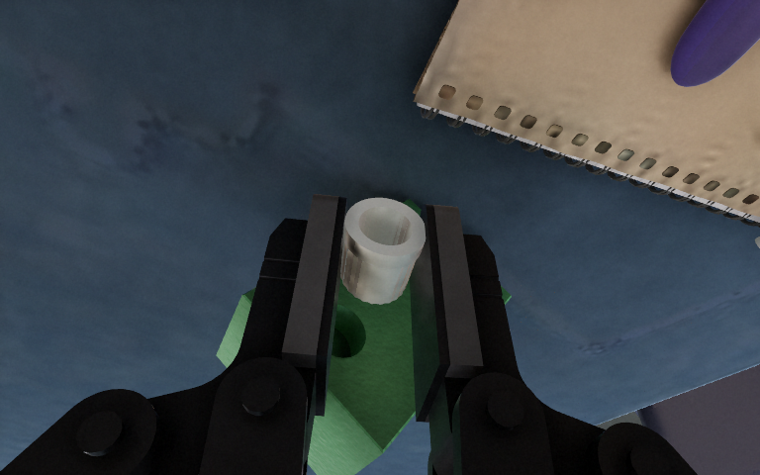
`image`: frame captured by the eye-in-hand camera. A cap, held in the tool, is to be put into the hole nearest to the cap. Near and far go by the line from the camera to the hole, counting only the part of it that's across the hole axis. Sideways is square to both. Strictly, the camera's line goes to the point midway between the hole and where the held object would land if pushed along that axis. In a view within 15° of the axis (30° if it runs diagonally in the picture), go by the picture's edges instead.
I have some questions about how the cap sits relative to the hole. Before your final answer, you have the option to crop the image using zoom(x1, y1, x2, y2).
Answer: zoom(240, 170, 470, 400)
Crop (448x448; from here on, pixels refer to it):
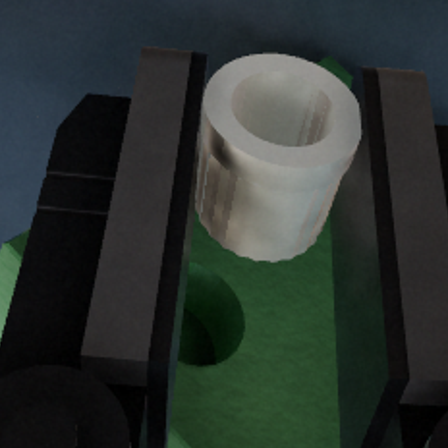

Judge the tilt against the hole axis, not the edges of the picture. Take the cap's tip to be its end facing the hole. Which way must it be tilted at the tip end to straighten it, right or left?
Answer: left

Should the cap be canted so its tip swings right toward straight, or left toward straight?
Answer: Left

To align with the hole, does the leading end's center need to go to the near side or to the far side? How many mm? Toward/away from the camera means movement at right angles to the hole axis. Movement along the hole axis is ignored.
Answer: 5 mm to the far side

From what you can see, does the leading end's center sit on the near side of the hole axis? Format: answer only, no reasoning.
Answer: yes

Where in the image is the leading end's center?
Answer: (258, 218)

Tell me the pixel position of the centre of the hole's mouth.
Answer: (190, 311)

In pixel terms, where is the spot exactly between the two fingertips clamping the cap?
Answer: (272, 165)

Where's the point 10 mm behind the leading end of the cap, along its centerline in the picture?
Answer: (273, 159)

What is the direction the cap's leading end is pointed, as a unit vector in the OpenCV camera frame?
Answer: [-0.17, 0.68, 0.71]

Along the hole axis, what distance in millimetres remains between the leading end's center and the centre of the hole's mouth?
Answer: 28 mm

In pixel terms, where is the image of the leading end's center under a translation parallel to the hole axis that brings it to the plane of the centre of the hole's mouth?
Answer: (169, 337)

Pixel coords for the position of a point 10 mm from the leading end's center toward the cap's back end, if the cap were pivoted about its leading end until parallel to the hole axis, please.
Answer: (297, 165)
